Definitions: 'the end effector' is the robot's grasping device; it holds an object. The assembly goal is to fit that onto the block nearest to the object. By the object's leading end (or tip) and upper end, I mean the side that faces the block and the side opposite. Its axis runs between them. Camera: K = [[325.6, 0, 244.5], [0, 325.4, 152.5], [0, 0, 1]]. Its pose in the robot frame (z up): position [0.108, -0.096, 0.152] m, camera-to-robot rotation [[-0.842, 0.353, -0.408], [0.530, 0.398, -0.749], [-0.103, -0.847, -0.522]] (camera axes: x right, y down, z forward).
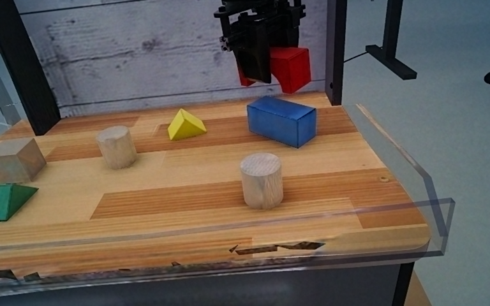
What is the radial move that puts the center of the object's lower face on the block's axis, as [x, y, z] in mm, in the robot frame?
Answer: [2.0, 9.1, 0.0]
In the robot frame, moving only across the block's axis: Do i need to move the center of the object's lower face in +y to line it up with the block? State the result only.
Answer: Yes
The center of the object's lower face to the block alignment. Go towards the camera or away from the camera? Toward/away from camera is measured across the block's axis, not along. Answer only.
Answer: Towards
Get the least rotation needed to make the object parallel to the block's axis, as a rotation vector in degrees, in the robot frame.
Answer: [-2, -4, 0]
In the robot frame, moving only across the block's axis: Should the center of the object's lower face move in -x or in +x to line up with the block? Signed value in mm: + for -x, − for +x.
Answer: -2
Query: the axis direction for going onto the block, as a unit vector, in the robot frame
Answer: [0.00, 0.00, -1.00]
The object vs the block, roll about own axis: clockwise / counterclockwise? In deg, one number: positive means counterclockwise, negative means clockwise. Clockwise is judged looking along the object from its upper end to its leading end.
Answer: 0
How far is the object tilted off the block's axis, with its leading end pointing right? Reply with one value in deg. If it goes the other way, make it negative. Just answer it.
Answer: 5
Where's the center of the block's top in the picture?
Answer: (280, 106)
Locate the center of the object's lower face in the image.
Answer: (274, 83)
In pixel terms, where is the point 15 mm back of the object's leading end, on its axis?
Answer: (272, 67)
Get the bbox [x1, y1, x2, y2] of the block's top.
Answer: [245, 94, 317, 120]
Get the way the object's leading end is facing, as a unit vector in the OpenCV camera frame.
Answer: [0.19, 0.83, 0.53]
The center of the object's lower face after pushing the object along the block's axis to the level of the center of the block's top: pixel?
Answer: (276, 103)
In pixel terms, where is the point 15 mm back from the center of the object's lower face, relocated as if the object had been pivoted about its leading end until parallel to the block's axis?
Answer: (273, 67)
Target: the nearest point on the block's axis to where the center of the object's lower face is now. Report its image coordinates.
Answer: (279, 86)
